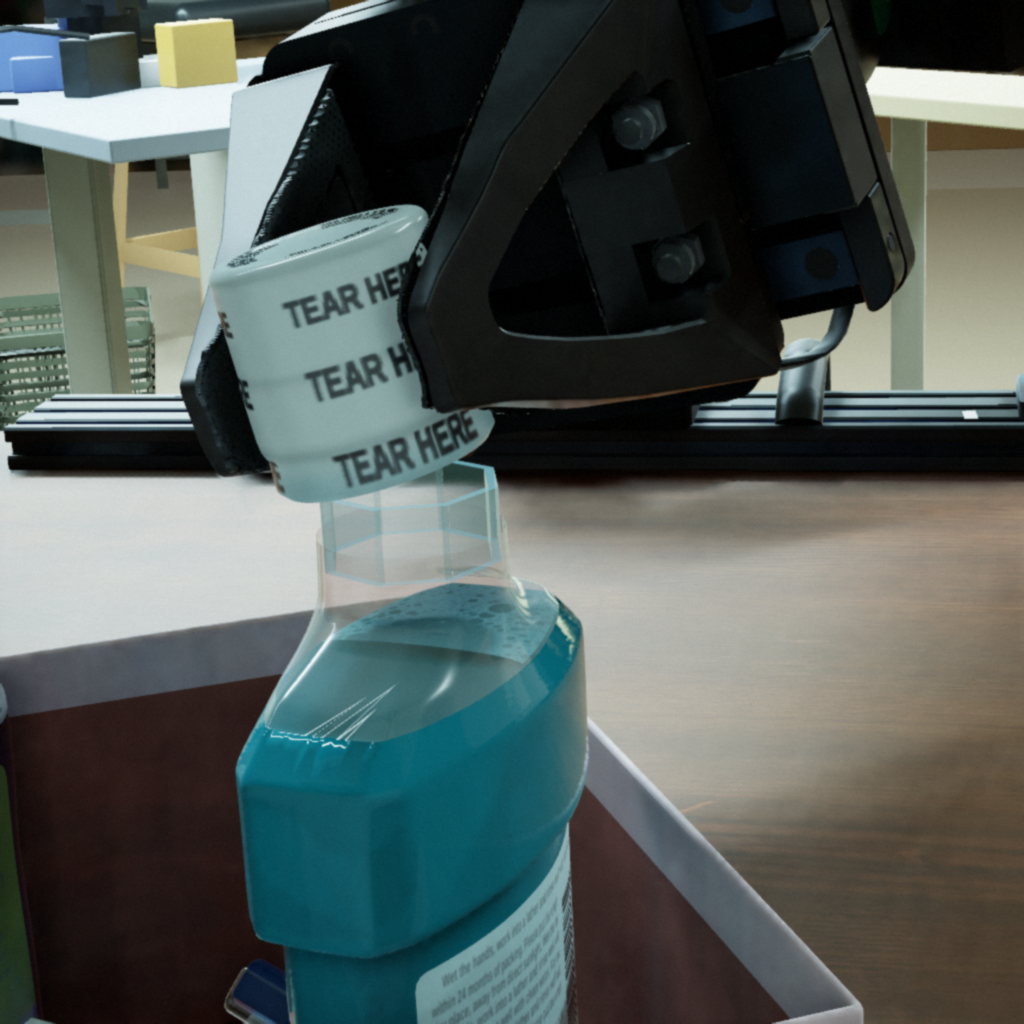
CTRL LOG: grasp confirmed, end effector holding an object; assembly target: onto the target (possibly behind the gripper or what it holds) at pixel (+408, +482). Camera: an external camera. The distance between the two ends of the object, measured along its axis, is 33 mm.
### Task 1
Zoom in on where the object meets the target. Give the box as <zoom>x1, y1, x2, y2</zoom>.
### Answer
<zoom>230, 210, 620, 600</zoom>
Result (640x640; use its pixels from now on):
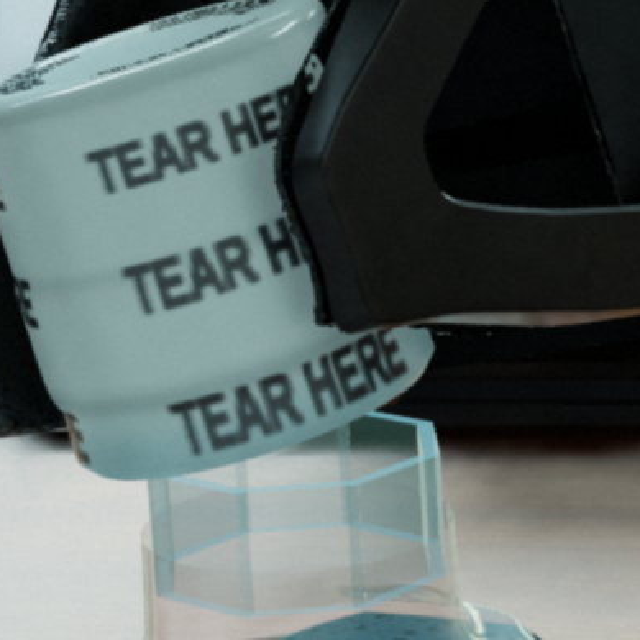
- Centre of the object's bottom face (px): (259, 413)
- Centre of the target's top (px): (292, 447)
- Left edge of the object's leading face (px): (80, 468)
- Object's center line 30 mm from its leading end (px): (149, 75)
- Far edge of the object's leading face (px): (258, 371)
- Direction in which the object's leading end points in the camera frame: [0.29, 0.92, 0.26]
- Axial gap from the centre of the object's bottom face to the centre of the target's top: 4 mm
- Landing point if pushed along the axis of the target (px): (262, 458)
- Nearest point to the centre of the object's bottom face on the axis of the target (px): (289, 403)
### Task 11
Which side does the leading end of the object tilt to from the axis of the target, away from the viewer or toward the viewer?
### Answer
Toward
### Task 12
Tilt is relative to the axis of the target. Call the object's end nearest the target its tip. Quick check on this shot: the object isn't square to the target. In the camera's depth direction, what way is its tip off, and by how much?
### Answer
Toward the camera, 2°
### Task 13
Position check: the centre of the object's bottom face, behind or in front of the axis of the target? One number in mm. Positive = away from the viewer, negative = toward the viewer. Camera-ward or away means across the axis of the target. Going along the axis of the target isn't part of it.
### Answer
-3
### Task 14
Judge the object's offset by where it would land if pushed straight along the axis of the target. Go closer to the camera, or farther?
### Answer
Farther.
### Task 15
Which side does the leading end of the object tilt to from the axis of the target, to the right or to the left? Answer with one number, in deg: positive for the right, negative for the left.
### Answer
14
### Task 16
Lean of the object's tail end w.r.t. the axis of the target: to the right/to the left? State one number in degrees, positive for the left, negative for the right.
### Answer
14
